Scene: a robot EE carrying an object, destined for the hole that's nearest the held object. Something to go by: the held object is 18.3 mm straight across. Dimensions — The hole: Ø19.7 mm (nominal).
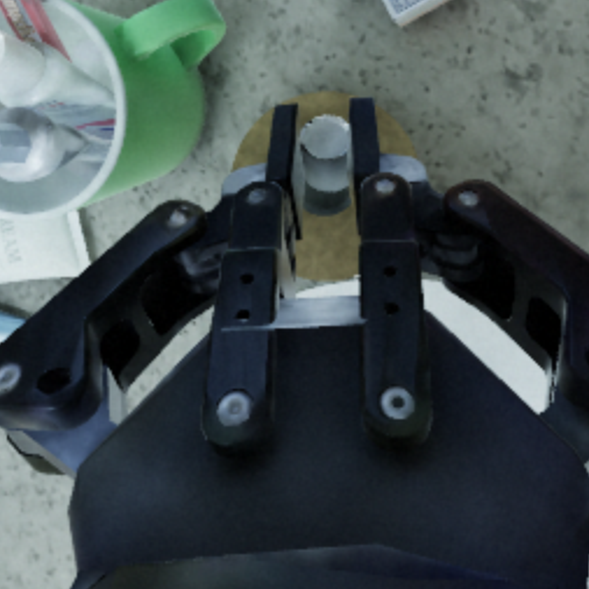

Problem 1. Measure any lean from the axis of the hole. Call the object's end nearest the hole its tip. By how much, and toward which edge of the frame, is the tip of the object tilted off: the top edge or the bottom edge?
14° toward the bottom edge
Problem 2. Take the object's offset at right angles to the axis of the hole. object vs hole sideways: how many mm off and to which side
3 mm, right
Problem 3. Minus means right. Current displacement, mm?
-3 mm
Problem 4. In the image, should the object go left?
Yes
